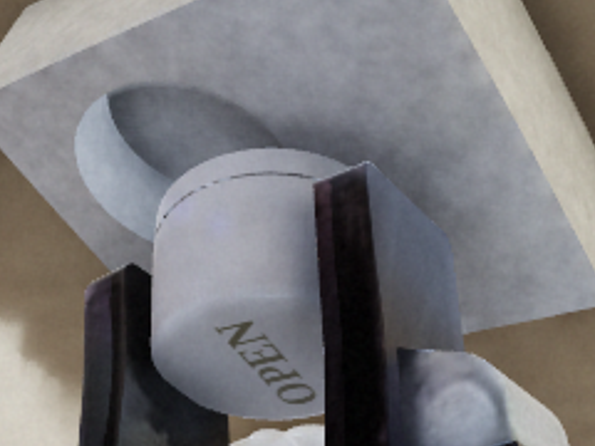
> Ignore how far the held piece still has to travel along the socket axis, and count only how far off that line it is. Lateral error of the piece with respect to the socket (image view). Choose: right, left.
Right
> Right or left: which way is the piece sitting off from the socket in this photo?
right
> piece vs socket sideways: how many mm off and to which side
13.8 mm, right
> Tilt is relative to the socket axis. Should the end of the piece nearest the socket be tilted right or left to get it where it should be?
right
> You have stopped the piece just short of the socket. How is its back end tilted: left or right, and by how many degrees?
Right, 14°
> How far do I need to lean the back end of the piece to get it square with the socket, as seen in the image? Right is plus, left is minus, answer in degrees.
-14°
